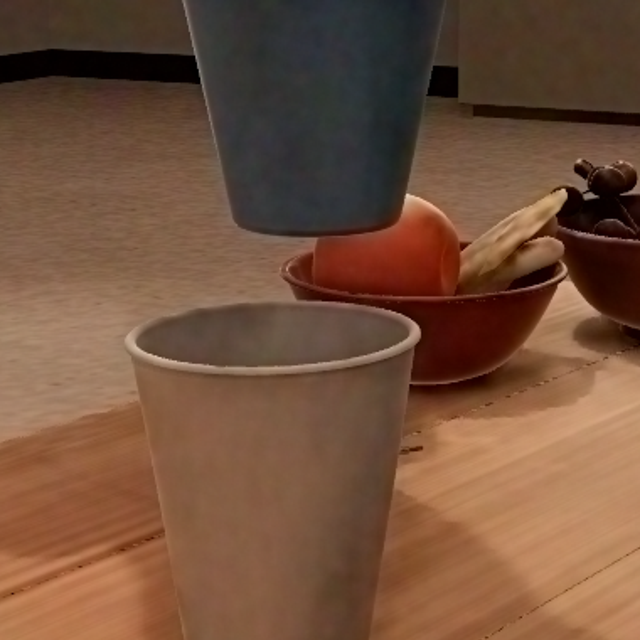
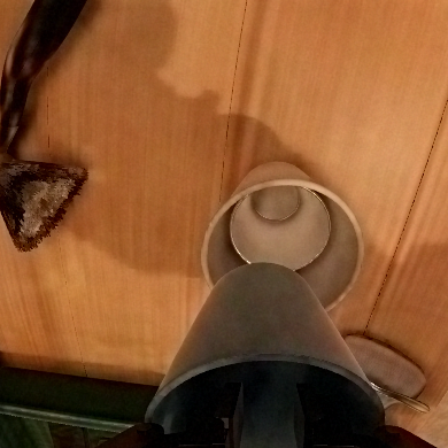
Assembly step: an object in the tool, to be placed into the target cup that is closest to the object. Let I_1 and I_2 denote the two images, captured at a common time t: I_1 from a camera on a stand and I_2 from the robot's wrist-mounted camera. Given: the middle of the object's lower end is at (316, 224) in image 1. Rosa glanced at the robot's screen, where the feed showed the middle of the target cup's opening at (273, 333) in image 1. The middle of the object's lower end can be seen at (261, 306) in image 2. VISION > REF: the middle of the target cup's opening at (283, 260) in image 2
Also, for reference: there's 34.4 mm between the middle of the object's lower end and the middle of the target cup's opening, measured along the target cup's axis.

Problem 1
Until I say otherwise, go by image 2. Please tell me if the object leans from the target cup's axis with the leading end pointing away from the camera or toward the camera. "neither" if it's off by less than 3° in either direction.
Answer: neither
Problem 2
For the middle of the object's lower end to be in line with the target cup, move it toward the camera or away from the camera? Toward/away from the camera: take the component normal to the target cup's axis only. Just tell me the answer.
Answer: toward
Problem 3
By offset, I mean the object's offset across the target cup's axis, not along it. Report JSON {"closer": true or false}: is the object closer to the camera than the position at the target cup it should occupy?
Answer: {"closer": false}
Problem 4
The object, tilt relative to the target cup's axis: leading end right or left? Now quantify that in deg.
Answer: 0°
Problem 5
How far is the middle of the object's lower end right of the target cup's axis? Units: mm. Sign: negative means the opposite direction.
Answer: -12.9
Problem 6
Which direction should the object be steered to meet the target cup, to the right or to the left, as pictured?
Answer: It should be steered to the right.
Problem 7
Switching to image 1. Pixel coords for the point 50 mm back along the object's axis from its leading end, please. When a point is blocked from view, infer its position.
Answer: (314, 60)
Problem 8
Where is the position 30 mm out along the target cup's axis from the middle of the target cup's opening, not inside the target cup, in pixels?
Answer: (271, 238)
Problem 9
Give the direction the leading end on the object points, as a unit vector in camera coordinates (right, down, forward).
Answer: [0.02, 0.96, 0.27]
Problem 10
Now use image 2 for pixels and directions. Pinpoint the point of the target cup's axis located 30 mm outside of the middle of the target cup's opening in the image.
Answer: (286, 289)
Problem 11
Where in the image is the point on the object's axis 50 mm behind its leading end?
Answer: (263, 380)
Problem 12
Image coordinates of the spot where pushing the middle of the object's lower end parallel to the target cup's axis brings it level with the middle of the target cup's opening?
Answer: (260, 271)
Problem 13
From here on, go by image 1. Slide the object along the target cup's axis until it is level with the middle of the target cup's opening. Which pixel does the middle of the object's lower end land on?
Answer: (318, 332)
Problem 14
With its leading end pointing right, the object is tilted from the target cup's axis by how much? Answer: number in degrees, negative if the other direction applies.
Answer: 0
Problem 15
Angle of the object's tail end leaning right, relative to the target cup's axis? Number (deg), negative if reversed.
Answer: 0
